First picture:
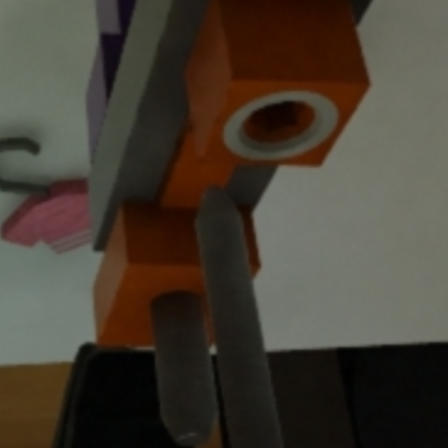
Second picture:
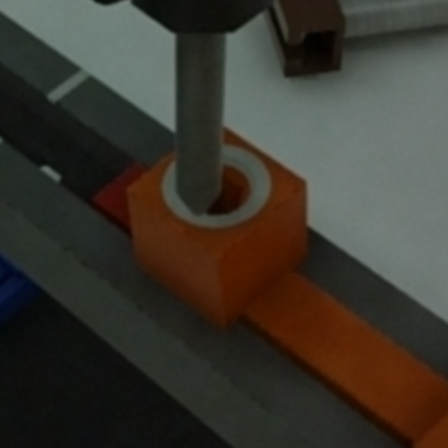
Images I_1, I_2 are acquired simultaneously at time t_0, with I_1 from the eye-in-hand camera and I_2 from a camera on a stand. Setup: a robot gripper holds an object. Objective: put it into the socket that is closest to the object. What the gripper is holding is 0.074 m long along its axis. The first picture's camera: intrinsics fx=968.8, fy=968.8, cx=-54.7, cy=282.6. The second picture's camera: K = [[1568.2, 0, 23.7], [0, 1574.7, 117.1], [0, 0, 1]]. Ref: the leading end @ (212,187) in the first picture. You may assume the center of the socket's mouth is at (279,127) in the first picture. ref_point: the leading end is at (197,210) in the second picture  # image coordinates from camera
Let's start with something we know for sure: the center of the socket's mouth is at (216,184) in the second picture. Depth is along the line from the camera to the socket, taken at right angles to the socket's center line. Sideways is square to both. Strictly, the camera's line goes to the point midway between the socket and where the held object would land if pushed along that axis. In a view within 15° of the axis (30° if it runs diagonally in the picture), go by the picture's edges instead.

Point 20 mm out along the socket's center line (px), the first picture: (304,253)
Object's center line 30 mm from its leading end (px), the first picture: (247,394)
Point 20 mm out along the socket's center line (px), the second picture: (209,85)
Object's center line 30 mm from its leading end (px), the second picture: (200,51)
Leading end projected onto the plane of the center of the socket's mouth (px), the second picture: (200,241)
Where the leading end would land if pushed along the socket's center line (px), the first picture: (206,149)
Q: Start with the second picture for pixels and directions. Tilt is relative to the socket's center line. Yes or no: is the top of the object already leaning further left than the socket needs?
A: no
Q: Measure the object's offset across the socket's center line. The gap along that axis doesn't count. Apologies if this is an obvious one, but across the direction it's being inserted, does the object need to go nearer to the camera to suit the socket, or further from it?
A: further
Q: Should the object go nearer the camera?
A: No
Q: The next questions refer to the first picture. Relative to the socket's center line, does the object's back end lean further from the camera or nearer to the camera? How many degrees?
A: Further, 4 deg
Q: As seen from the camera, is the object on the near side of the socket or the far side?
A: far
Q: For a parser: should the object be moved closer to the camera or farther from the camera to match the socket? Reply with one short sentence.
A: It should be moved closer to the camera.
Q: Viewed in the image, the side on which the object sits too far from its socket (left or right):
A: Left
